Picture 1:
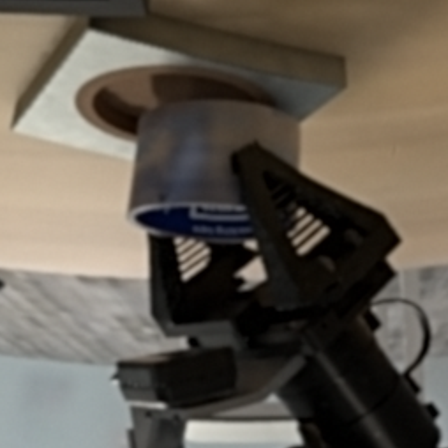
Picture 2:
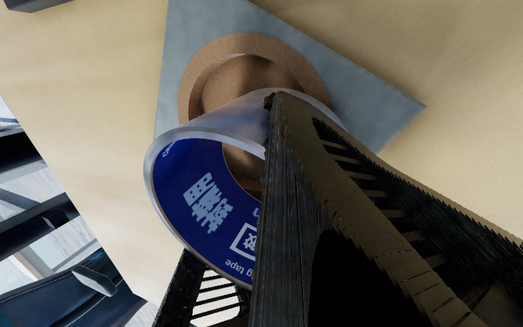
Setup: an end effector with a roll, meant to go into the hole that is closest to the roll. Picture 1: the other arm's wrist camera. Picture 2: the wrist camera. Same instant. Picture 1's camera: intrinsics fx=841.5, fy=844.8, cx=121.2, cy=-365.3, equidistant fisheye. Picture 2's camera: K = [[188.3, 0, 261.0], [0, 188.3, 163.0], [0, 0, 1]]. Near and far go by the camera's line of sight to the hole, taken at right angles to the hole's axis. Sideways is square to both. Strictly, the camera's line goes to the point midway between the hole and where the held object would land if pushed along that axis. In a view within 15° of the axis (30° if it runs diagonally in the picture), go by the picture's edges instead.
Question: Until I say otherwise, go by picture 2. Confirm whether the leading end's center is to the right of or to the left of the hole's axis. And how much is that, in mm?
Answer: 26 mm right

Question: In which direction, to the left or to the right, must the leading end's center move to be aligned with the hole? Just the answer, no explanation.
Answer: left

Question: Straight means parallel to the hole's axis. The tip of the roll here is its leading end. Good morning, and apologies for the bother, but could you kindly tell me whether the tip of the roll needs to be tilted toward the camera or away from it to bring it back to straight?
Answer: Away

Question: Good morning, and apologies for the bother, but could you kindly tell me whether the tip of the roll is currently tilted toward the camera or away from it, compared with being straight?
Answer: Toward
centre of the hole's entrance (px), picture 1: [175, 110]
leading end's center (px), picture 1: [220, 129]
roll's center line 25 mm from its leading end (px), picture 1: [216, 173]
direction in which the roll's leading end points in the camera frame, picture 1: [0.13, -0.59, 0.79]
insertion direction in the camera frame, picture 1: [0.10, -0.54, 0.84]
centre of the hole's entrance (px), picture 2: [245, 133]
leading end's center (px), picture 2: [277, 162]
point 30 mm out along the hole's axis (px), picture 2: [218, 153]
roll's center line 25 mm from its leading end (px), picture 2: [260, 187]
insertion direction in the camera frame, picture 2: [0.37, -0.45, 0.81]
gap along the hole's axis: 4 mm
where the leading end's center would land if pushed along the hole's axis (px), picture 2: [279, 158]
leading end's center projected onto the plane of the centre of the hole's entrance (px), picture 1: [220, 121]

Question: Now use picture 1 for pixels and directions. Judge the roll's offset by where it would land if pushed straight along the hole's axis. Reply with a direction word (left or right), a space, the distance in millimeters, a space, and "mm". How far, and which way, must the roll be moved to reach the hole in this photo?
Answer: left 23 mm

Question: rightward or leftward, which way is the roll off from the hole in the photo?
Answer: rightward
